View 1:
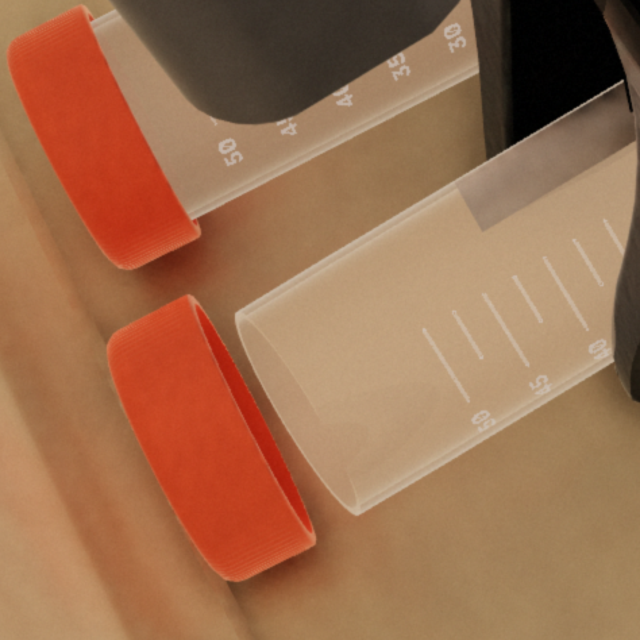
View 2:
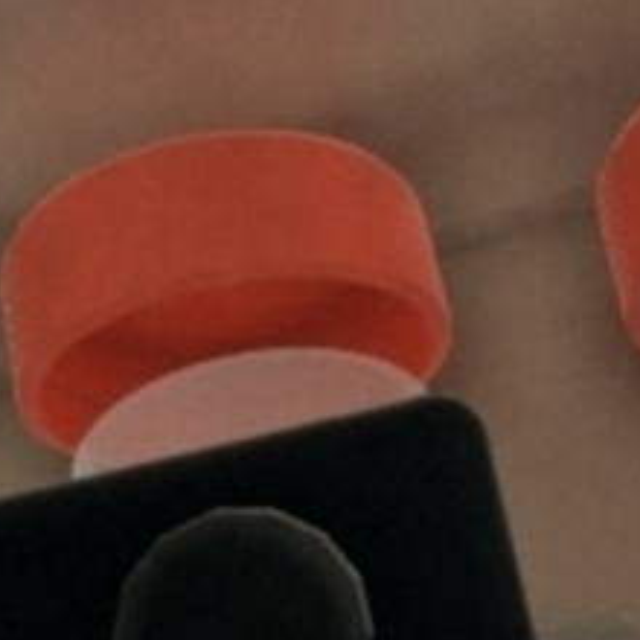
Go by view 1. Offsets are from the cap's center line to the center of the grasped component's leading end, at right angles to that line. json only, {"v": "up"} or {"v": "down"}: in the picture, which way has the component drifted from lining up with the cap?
{"v": "down"}
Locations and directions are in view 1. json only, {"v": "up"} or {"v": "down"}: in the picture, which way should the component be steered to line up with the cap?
{"v": "up"}
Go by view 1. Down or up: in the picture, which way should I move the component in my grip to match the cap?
up
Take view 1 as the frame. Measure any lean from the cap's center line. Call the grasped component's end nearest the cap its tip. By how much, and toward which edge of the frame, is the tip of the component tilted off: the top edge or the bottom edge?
4° toward the bottom edge
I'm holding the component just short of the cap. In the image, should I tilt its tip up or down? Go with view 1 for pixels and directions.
Up
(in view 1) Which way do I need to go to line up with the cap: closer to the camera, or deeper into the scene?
Closer to the camera.
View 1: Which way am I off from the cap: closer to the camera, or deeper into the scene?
Deeper into the scene.
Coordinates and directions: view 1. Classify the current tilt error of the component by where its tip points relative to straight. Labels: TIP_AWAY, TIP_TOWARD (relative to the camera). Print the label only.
TIP_AWAY
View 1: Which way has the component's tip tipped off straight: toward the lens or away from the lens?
Away from the lens, by 6°.
